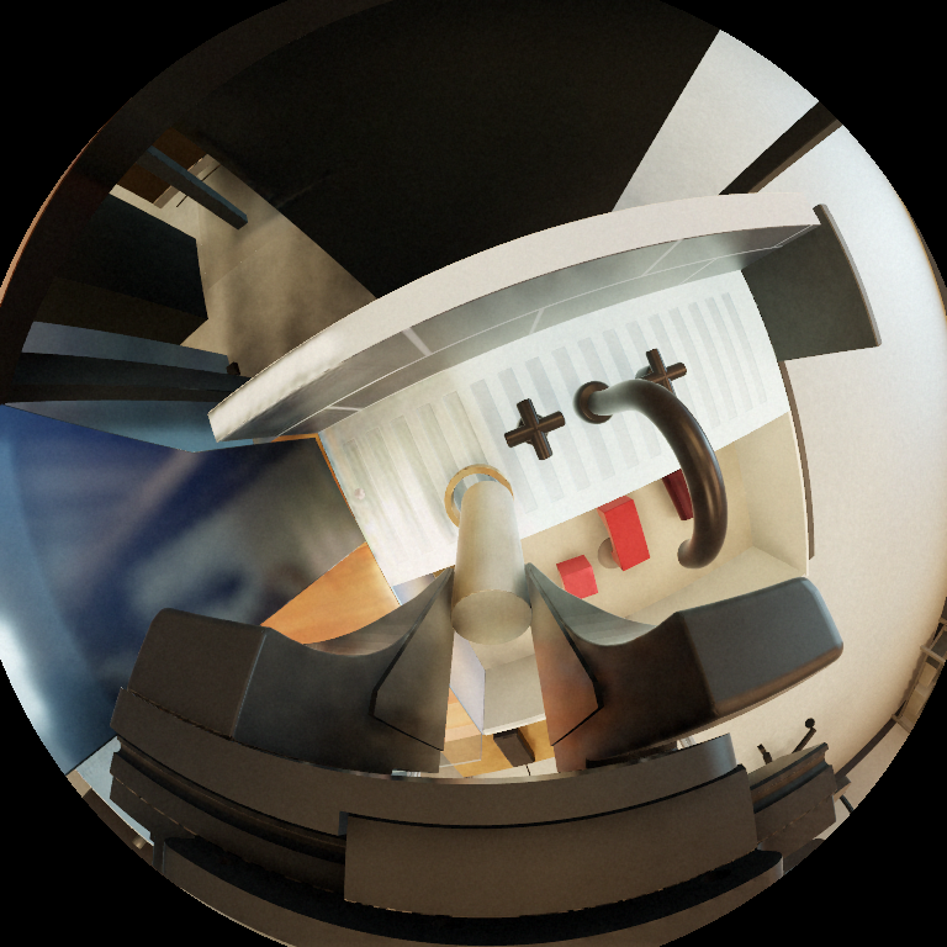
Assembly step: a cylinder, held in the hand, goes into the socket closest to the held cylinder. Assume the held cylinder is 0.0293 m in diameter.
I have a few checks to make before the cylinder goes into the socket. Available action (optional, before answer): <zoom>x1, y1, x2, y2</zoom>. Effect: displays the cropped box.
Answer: <zoom>360, 400, 600, 640</zoom>
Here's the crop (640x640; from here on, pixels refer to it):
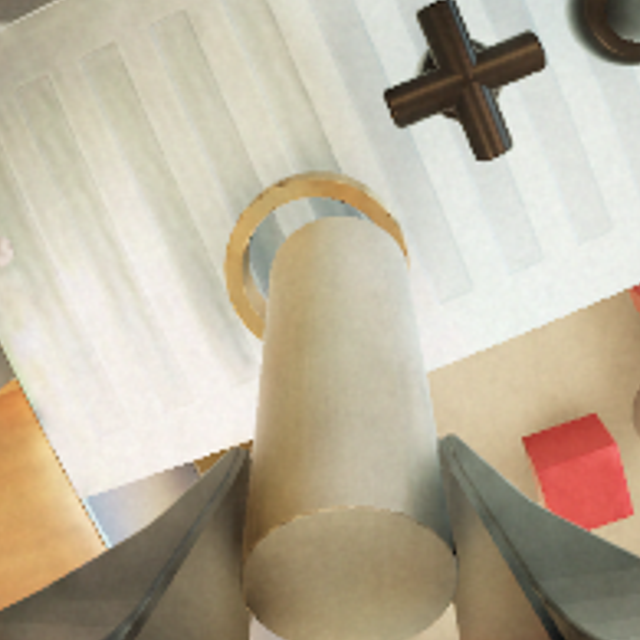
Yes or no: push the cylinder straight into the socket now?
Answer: No. Swing the cylinder's tail end 15 deg toward the top of the picture, pivoting on its leading end. Shift the cylinder 4.9 mm left. Then push it straight in.
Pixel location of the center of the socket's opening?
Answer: (316, 271)
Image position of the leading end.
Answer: (339, 278)
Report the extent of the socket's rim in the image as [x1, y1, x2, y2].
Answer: [242, 197, 391, 342]
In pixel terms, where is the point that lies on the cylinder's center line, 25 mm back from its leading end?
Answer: (341, 340)
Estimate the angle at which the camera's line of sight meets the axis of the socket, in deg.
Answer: 13
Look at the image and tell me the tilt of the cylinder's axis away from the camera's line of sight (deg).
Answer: 28
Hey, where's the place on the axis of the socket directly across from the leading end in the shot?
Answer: (316, 275)
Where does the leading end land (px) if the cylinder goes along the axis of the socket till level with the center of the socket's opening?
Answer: (339, 273)
